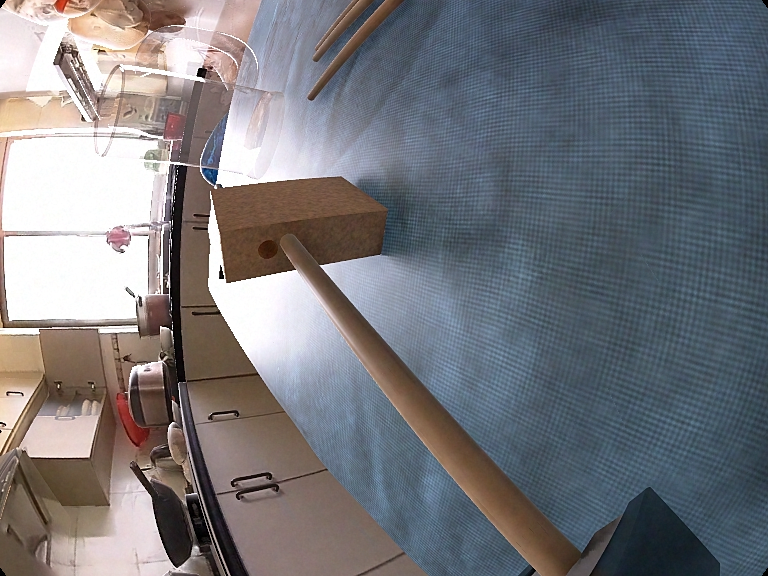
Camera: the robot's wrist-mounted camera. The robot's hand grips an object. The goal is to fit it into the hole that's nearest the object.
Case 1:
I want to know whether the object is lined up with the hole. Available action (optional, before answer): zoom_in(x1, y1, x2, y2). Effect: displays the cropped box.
zoom_in(220, 170, 340, 290)
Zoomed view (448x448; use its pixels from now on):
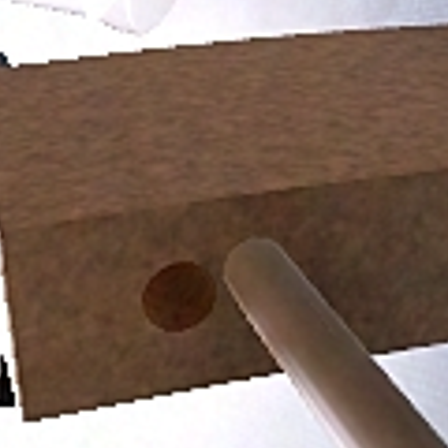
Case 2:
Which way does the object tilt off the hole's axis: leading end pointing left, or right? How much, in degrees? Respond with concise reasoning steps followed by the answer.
Leading end at [251, 264]
10 mm back along its center line: [297, 325]
If it were straight, that would be at [290, 324]
The difference has a component of 5.8 px right
At about 13.74 px/mm, that's 5.8 / 13.74 = 0.4 mm
Its tail end leans asin(0.4 / 10) = 2° that way, so its leading end points left
So: left, 2 deg
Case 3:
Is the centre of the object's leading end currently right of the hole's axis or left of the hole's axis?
right
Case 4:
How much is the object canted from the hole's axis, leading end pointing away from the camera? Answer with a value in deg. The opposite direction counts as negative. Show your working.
If it were straight, the object would be seen about 32° from end-on
It's seen about 34° from end-on
Its tail end leans 34 - 32 = 2° away from the camera, so its leading end points toward the camera
So: -2
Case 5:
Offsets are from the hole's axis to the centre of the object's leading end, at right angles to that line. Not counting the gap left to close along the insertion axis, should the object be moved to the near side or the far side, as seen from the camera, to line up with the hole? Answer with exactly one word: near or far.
far
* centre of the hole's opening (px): [179, 297]
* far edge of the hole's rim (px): [196, 325]
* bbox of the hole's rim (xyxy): [142, 262, 216, 331]
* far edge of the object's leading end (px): [264, 287]
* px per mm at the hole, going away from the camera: 10.1
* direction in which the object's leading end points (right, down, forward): [-0.55, -0.55, 0.63]
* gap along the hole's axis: 6.6 mm
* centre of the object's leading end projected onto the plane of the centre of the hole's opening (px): [229, 229]
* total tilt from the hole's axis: 3 deg
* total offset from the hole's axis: 7.3 mm
